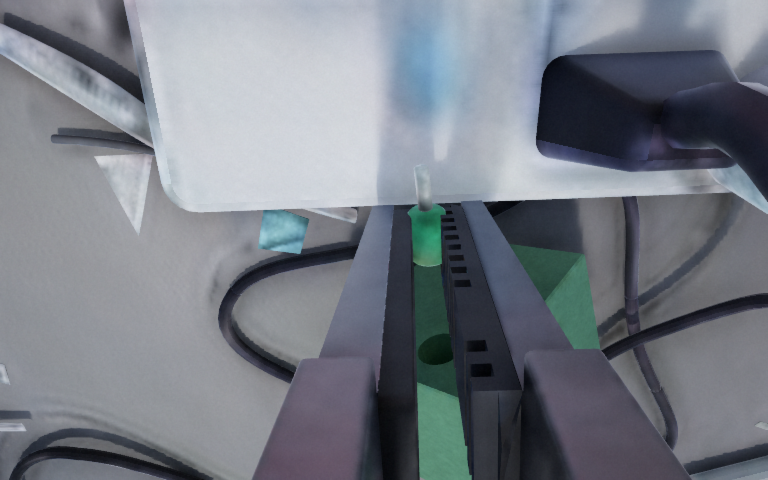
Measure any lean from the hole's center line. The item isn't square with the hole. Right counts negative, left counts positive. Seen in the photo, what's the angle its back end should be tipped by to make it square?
10°

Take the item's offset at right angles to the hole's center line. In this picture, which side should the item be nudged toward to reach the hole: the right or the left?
It should be nudged toward the left.
